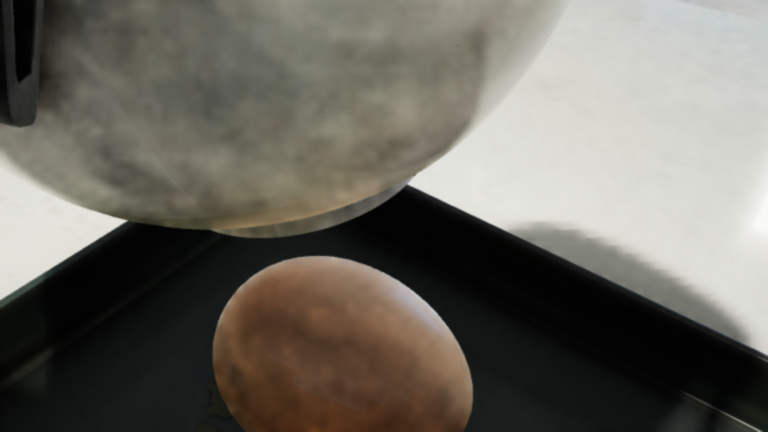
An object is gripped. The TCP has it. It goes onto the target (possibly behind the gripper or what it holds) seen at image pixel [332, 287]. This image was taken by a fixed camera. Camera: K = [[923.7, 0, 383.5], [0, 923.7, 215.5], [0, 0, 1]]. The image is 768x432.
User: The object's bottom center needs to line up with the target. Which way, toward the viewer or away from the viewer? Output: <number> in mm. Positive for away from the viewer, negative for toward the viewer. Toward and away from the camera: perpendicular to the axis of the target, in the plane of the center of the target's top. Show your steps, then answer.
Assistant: Bottom at [302, 158], target at [332, 287]
Gap along the axis ≈ 29.8 mm
Pushed straight on, it lands at [300, 283]
Its miss has a component of 3.3 px away from the viewer
Scale that way ≈ 3.5 px/mm
Offset = 3.3 / 3.5 = 0.9 mm
=> -0.9

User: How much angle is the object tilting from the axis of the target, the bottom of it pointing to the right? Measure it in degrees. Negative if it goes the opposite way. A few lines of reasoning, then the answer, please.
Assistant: Bottom at [302, 158]
20 mm back along its center line: [274, 56]
If it were straight, that would be at [303, 57]
The difference has a component of 29.7 px to the left
At about 6.19 px/mm, that's 29.7 / 6.19 = 4.8 mm
Its rear end leans asin(4.8 / 20) = 14° that way, so its bottom points to the right
=> 14

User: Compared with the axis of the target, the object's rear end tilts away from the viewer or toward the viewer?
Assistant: Away

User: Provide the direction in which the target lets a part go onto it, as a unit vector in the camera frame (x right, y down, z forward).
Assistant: [-0.07, 0.78, 0.62]

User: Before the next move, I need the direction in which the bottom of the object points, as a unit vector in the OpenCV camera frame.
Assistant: [0.17, 0.80, 0.58]

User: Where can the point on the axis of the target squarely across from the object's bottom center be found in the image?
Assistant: [338, 162]
